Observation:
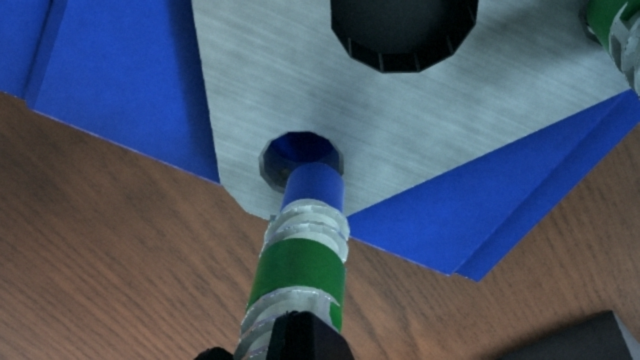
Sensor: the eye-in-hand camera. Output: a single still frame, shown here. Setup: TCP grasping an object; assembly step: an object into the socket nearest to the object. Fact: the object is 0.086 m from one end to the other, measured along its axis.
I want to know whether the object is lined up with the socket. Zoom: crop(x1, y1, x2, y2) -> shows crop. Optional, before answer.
crop(150, 30, 480, 360)
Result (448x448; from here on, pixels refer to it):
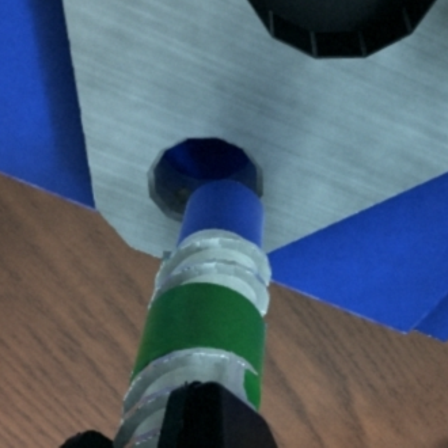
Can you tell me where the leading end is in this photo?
(226,206)
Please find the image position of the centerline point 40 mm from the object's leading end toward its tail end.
(204,334)
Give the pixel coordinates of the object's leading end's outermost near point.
(227,176)
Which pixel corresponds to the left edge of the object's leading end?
(191,204)
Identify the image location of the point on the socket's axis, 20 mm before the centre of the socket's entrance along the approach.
(202,250)
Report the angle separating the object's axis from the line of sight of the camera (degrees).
32°
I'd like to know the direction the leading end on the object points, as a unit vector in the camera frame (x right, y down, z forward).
[0.08, -0.52, 0.85]
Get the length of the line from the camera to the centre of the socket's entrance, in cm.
18.4 cm
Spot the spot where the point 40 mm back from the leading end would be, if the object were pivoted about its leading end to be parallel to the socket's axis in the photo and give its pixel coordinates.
(223,357)
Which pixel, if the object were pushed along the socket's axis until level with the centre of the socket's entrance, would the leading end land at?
(226,198)
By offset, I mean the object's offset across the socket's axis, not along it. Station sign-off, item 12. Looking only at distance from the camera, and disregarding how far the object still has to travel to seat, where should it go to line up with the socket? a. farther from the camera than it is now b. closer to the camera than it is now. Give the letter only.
b
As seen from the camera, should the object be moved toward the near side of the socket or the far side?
near
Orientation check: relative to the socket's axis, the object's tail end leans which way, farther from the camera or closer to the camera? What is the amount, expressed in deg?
closer, 7°
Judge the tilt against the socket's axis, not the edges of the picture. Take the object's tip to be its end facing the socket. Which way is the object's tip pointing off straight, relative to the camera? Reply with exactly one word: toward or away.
away
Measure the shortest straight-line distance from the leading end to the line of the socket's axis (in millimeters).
5.6 mm
